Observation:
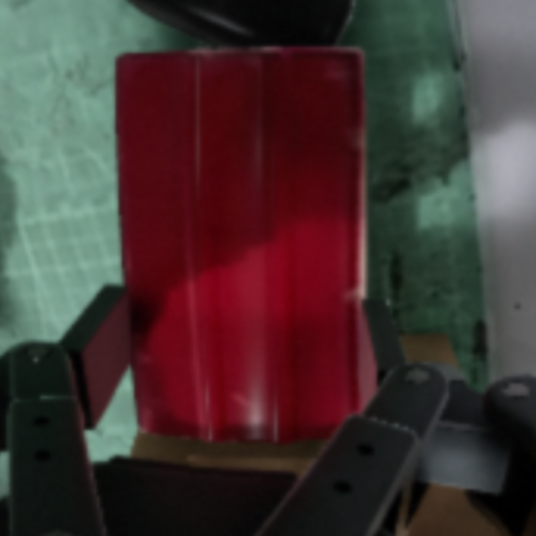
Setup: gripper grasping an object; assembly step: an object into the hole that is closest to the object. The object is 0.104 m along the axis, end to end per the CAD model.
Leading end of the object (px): [248, 441]
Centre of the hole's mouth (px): [300, 468]
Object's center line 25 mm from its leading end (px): [243, 359]
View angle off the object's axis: 59 degrees
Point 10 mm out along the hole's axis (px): [300, 443]
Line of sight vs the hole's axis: 45 degrees
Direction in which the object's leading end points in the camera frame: [0.01, 1.00, 0.05]
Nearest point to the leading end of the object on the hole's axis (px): [300, 448]
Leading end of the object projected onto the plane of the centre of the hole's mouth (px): [249, 461]
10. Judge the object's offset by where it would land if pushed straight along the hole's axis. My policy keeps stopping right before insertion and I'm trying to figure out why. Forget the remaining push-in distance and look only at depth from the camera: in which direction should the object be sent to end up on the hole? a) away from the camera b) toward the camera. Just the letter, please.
b
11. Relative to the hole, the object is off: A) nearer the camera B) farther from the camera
B
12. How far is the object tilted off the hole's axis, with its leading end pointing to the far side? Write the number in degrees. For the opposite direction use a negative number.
-12
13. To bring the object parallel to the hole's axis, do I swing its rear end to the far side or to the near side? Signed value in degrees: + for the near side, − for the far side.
+12
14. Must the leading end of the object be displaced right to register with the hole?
Yes
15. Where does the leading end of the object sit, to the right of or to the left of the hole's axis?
Left
